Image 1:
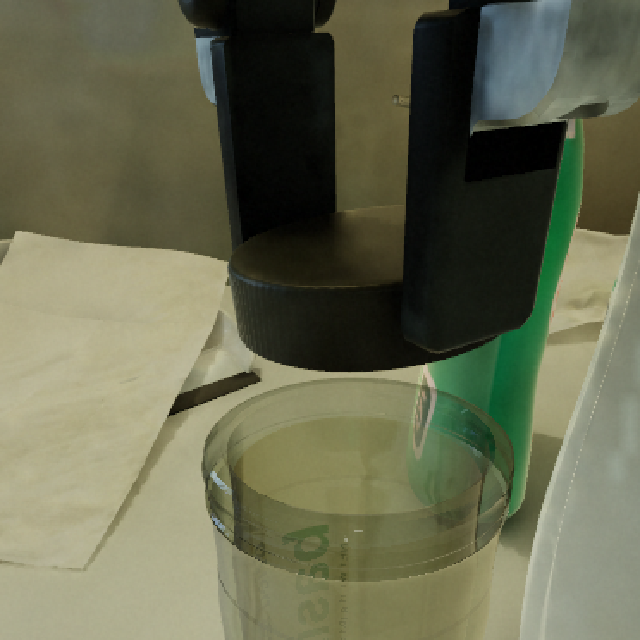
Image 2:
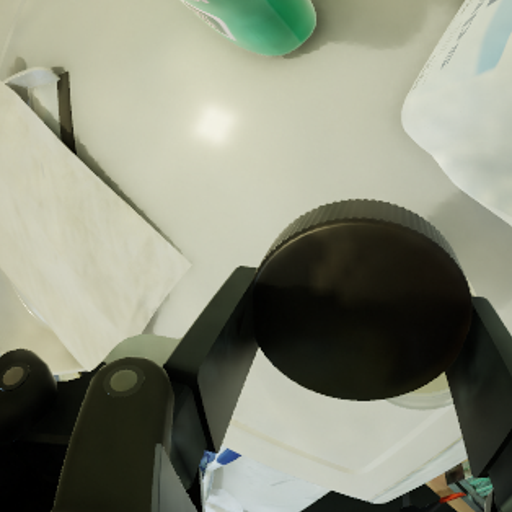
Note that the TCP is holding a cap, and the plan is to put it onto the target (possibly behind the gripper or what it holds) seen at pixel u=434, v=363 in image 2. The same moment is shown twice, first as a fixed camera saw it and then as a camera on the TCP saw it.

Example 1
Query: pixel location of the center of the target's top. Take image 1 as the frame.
[356, 436]
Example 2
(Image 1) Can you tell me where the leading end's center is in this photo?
[374, 313]
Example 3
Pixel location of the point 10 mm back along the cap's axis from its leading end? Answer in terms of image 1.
[372, 257]
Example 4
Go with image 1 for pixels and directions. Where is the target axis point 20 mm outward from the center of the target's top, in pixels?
[360, 296]
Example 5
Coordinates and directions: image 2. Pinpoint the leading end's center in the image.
[361, 297]
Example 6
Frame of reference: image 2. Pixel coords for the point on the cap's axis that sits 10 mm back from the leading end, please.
[359, 322]
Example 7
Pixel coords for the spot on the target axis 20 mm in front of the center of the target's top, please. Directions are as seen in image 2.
[447, 409]
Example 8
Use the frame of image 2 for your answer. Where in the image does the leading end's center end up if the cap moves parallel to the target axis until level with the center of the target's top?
[360, 285]
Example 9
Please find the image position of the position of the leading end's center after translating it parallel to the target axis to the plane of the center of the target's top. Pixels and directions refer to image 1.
[373, 349]
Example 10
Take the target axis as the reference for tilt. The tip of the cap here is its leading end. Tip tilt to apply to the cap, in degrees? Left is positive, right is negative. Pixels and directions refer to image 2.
+3°
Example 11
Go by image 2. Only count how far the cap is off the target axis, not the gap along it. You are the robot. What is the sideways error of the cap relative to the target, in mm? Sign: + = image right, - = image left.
-16.7 mm
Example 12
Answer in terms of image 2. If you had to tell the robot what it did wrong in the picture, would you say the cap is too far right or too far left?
I'd say it's too far left.
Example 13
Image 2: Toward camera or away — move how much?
31.9 mm away from the camera.
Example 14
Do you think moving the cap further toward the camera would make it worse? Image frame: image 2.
Yes
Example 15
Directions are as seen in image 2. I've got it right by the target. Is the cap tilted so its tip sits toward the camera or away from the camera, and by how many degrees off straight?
Tip toward the camera, 5°
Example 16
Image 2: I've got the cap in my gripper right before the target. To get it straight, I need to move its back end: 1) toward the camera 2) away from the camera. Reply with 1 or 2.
1
